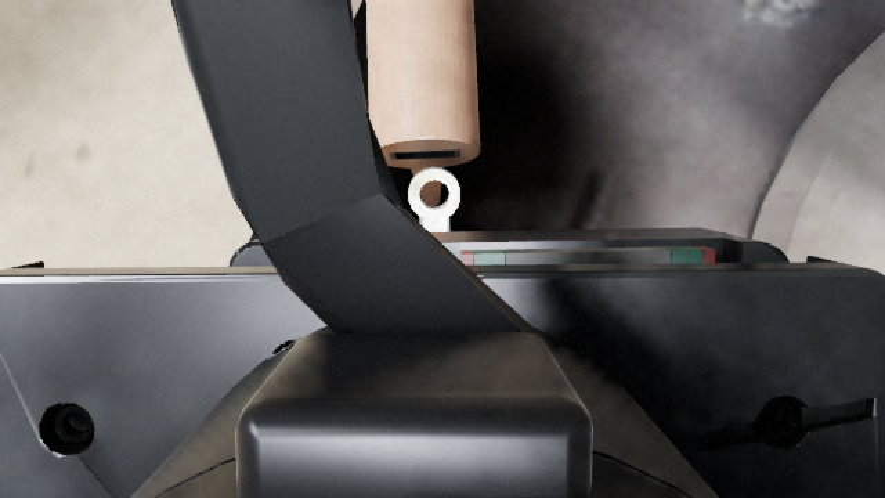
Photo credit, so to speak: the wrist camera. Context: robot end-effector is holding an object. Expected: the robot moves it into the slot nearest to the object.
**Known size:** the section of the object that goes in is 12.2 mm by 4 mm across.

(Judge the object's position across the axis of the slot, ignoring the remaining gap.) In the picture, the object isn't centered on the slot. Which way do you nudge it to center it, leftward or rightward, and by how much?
Leftward, 2 mm

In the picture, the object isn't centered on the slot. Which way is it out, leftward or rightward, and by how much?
Rightward, 2 mm

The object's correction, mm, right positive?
-2 mm

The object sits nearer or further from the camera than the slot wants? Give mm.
Further, 5 mm.

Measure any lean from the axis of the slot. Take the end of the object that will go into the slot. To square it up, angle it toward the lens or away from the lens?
Away from the lens

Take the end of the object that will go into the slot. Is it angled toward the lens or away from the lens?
Toward the lens
